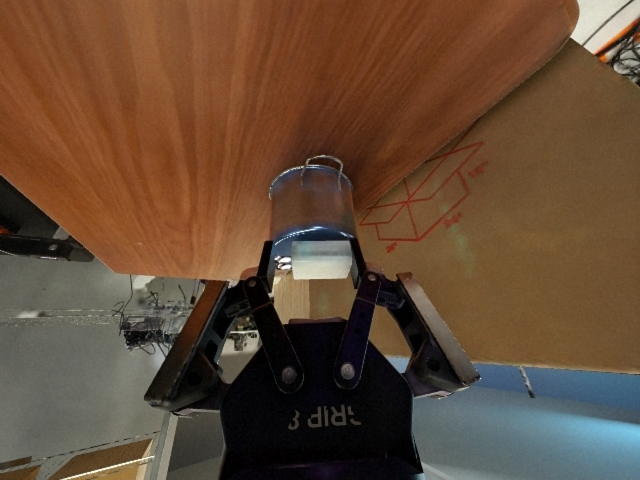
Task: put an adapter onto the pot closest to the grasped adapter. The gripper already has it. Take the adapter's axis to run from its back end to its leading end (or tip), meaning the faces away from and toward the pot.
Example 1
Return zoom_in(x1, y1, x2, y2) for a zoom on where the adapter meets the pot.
zoom_in(230, 120, 410, 300)
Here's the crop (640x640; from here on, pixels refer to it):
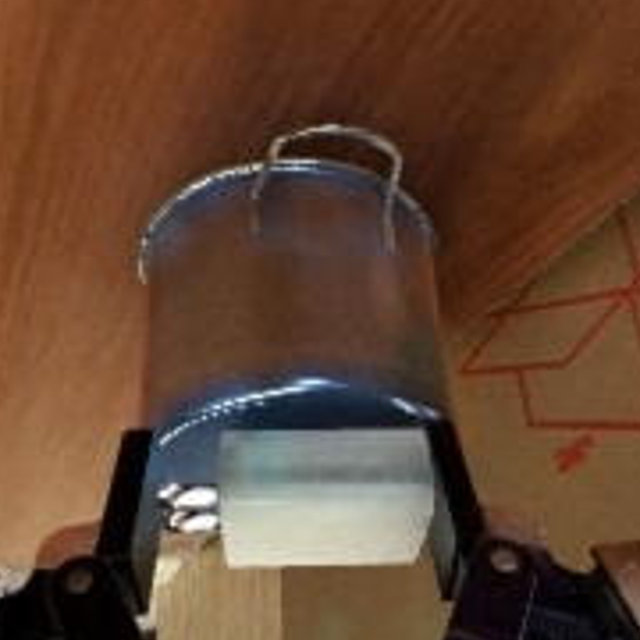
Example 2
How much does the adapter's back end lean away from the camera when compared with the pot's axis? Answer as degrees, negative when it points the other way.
-7
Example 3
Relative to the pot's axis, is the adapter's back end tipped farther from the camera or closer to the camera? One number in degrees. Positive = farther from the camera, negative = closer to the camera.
-7
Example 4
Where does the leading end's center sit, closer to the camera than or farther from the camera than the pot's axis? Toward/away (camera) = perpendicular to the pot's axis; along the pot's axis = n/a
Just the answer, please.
Closer
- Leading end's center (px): (320,459)
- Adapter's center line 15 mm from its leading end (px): (323,512)
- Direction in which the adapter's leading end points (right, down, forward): [-0.04, -0.83, 0.55]
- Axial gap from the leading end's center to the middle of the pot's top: 5.5 mm
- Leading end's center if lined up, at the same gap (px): (303,487)
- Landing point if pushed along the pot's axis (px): (319,439)
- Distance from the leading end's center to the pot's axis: 19.4 mm
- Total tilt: 7°
